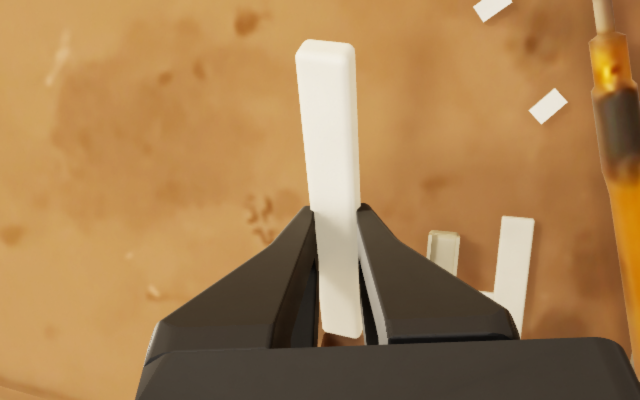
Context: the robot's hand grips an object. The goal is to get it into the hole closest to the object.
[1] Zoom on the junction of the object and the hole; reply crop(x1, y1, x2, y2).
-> crop(250, 170, 480, 400)
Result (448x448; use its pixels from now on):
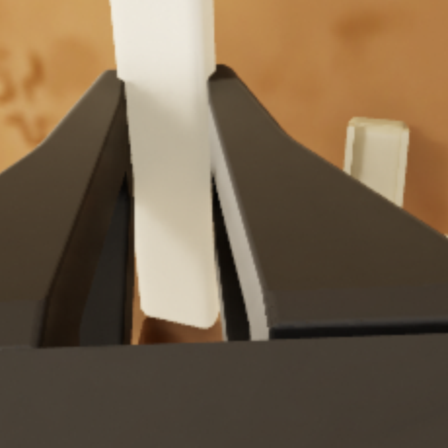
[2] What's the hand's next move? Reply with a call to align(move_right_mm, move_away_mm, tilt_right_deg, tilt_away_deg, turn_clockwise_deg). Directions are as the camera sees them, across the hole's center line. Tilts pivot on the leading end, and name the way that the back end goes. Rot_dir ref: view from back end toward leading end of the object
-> align(-0.2, 3.4, 1, -1, -7)
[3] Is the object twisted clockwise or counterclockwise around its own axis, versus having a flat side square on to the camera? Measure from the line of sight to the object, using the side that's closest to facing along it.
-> clockwise
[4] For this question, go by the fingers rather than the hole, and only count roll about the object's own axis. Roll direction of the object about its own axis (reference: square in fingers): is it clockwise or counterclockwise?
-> clockwise
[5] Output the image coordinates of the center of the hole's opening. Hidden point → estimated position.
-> (182, 341)
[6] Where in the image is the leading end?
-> (182, 307)
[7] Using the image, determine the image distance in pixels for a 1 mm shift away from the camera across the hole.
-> 5.2
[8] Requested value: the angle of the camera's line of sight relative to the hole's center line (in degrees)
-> 36 degrees
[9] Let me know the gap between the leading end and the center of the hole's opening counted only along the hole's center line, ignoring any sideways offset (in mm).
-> 13 mm
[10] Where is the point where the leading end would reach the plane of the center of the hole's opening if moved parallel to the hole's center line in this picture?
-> (184, 359)
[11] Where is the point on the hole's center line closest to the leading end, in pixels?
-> (180, 289)
